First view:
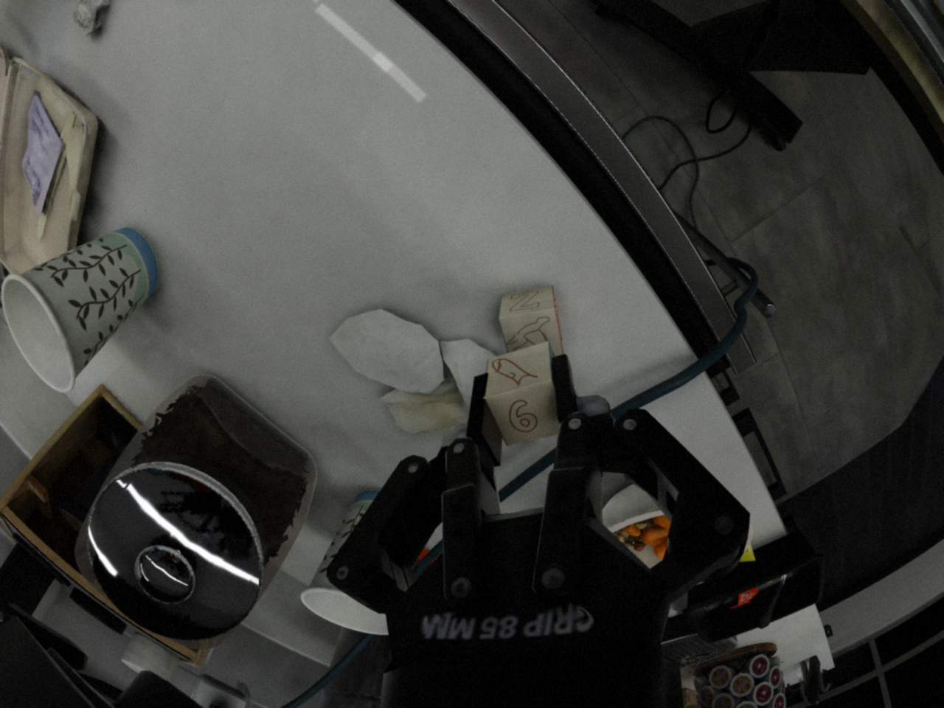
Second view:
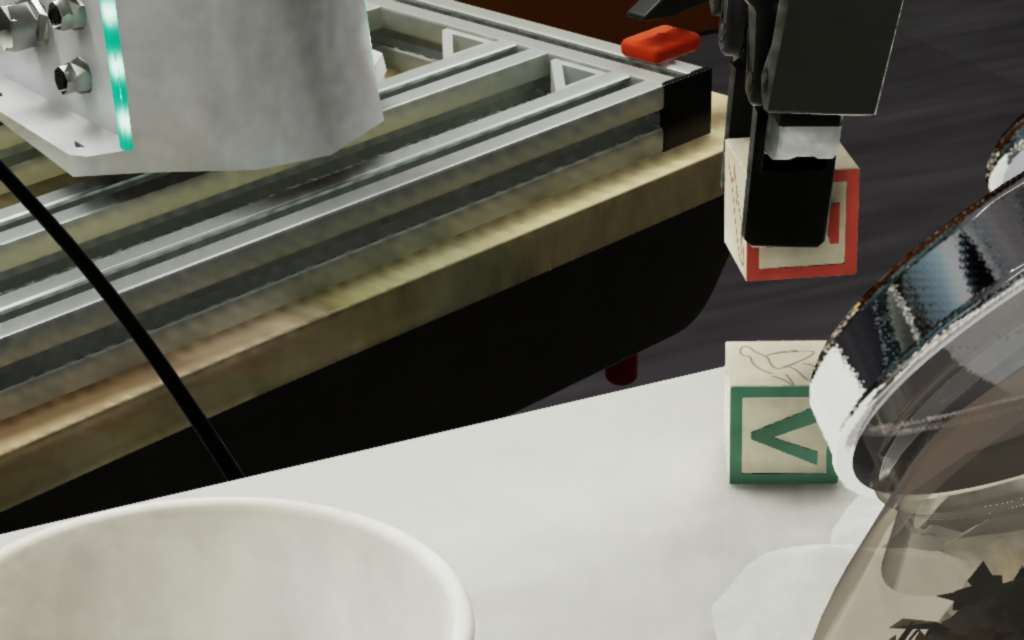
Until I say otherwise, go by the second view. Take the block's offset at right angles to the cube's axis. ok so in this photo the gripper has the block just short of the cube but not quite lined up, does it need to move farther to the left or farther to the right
farther to the left
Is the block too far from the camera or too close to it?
Too close to the camera, by 2 mm.
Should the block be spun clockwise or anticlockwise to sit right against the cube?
clockwise
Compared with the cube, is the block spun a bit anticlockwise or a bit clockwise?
anticlockwise
